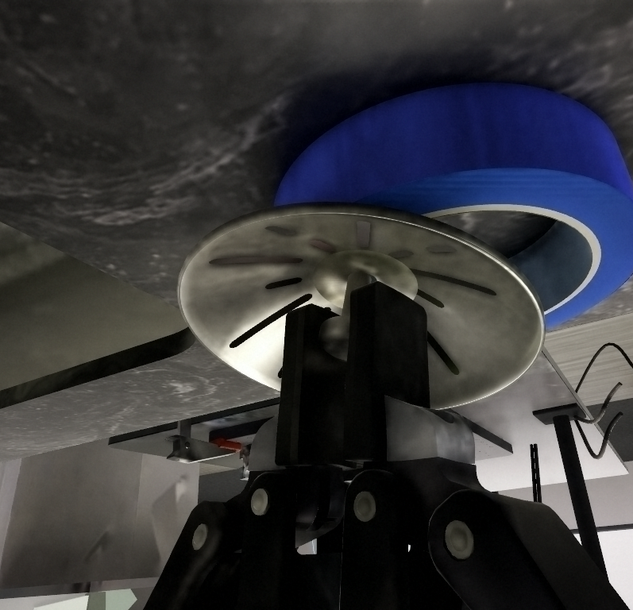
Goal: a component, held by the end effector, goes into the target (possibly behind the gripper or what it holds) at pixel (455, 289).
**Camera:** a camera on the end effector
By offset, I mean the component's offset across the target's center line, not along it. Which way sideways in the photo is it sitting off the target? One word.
left

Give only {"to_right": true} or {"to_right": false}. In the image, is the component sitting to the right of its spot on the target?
{"to_right": false}

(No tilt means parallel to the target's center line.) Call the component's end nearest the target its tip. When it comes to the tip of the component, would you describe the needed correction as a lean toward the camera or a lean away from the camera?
Toward

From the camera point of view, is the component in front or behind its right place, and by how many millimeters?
In front, 22.7 mm

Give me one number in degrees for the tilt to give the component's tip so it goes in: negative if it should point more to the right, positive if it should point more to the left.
+9.9°

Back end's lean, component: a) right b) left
b

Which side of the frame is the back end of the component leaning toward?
Left
